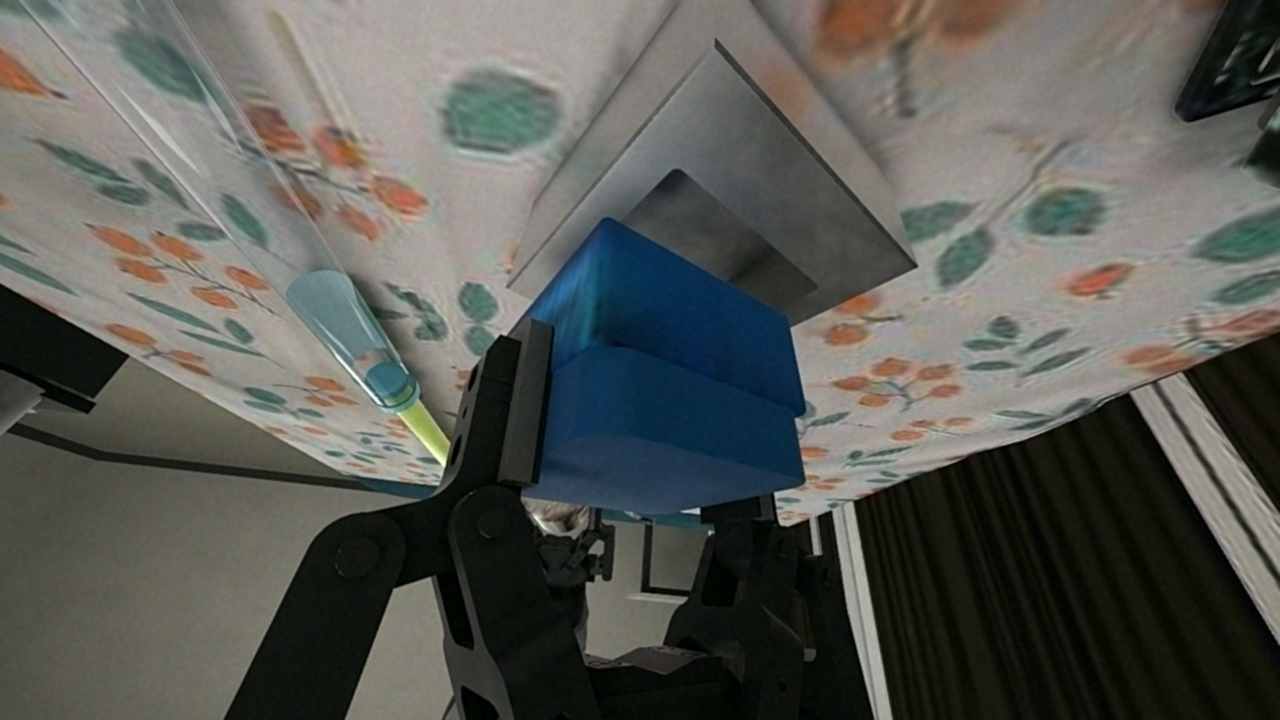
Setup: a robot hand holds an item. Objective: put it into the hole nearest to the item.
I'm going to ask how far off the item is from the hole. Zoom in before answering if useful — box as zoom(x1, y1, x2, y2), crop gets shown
zoom(330, 30, 890, 590)
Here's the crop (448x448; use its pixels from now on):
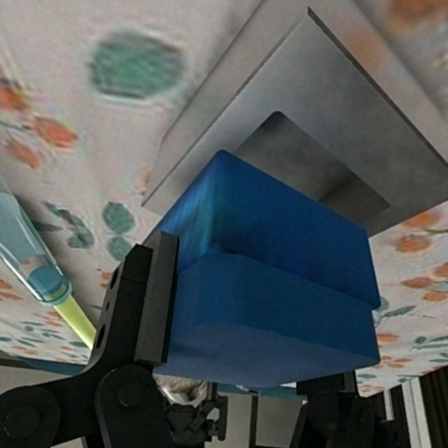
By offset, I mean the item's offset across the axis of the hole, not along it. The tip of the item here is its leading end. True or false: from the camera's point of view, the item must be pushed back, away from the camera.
True
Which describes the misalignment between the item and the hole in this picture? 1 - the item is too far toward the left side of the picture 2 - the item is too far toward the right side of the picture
1
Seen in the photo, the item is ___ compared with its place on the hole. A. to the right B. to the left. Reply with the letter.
B
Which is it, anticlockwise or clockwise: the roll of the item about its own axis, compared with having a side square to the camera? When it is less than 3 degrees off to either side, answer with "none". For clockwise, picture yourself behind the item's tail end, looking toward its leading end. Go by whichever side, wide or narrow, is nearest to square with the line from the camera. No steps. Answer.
clockwise
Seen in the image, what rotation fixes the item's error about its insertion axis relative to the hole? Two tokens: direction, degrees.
clockwise 2.9
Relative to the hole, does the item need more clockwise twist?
Yes.
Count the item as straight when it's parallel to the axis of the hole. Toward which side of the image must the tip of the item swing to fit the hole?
Right
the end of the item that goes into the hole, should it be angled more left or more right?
right
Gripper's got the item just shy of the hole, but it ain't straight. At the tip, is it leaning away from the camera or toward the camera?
Toward
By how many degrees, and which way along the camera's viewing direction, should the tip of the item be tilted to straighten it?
1.9° away from the camera
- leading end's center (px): (247, 236)
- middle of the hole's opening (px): (281, 206)
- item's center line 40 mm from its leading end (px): (246, 338)
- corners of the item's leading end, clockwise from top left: (220, 144), (368, 227), (262, 286), (137, 245)
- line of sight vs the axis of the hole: 48.7 degrees
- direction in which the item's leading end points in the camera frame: [0.01, -0.87, 0.49]
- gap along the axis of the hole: 21.3 mm
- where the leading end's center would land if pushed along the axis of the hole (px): (251, 195)
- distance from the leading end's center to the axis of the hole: 14.0 mm
